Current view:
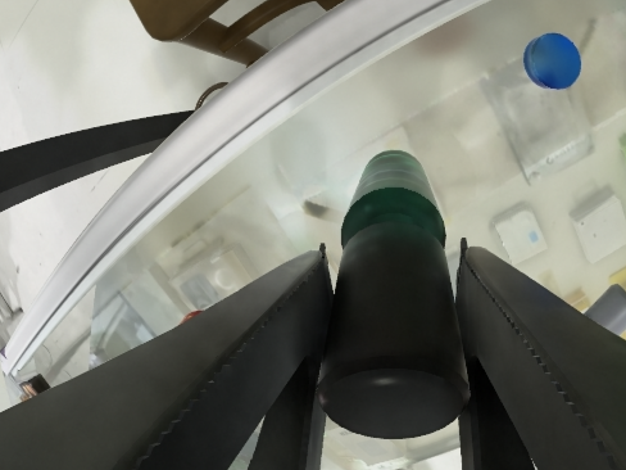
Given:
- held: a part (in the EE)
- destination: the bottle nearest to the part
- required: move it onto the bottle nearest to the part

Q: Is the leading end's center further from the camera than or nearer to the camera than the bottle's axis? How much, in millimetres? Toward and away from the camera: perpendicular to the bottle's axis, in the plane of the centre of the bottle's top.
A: Nearer, 4.9 mm

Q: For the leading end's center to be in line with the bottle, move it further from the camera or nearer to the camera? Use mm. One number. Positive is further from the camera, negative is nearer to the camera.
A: 4.9

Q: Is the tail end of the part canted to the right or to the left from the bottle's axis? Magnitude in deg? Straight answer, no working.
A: 0°

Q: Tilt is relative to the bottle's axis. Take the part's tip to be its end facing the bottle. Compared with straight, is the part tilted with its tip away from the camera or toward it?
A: It's tilted with its tip toward the camera.

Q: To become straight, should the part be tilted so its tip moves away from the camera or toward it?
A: It should be tilted so its tip moves away from the camera.
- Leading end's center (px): (393, 267)
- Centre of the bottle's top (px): (393, 249)
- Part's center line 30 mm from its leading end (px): (393, 400)
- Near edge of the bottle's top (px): (393, 210)
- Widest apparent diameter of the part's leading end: 107 px
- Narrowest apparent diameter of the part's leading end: 85 px
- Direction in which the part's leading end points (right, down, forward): [0.03, -0.55, 0.84]
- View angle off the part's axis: 38°
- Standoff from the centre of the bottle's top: 20.5 mm
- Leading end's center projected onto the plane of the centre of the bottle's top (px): (394, 230)
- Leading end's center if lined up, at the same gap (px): (392, 289)
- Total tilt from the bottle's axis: 11°
